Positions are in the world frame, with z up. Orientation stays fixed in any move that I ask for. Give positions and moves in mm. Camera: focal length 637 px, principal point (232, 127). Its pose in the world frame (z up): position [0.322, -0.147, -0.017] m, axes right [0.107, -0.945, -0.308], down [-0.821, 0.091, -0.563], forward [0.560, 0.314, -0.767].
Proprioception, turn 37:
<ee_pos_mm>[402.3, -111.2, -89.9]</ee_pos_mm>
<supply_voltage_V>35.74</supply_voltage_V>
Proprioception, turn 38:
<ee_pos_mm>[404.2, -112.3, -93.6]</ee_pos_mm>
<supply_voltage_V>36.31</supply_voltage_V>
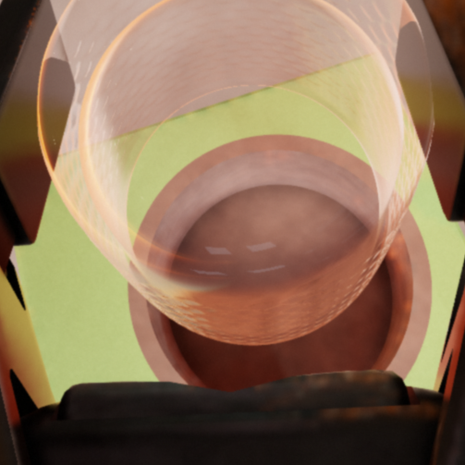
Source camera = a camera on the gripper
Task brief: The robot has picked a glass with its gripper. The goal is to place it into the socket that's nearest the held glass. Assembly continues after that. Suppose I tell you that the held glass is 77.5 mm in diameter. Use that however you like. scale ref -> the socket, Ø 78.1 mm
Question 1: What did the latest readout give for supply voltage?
36.31 V
